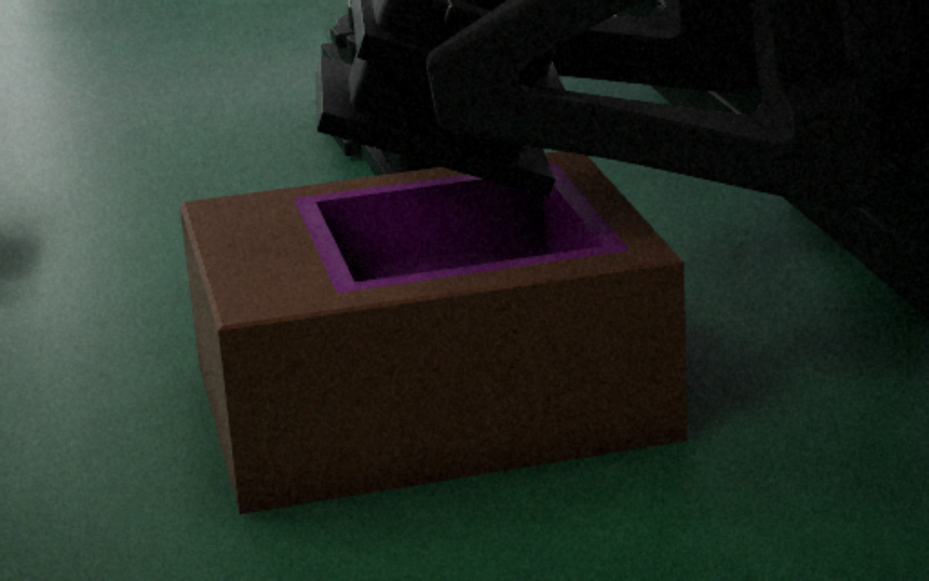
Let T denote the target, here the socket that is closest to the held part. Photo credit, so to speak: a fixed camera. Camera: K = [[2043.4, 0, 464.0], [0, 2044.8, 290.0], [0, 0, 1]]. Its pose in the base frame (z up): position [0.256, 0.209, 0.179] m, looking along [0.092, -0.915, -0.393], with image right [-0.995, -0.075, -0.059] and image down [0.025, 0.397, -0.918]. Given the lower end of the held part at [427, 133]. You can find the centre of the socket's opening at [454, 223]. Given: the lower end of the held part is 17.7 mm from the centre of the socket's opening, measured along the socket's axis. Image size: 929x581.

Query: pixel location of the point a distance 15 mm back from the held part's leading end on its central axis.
[451, 59]

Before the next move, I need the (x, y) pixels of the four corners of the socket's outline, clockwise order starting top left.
[315, 201], [541, 170], [603, 246], [354, 282]

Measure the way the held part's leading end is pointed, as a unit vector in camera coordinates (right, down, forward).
[-0.31, 0.90, 0.32]

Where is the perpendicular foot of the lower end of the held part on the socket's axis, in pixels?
[448, 135]

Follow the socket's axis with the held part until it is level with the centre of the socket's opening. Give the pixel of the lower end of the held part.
[433, 220]

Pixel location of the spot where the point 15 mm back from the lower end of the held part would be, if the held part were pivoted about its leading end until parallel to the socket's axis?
[421, 57]

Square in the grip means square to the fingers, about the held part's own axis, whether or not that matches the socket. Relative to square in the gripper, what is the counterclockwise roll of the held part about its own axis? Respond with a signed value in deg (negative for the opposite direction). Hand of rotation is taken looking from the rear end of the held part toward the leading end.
-9

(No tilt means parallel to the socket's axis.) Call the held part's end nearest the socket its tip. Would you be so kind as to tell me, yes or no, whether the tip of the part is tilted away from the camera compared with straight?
No

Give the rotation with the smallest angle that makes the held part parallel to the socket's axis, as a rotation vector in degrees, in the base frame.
[-5, 21, 0]

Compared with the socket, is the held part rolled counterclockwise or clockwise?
clockwise

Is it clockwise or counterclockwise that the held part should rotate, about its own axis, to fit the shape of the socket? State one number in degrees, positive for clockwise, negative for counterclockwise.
-9

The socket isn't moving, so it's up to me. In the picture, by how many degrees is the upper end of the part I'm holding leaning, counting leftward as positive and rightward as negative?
-21°

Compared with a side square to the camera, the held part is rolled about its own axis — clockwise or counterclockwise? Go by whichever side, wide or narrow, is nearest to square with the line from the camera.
counterclockwise

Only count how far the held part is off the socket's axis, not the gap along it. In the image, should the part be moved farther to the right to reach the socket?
Yes

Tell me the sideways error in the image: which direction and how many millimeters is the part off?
Left, 3.9 mm
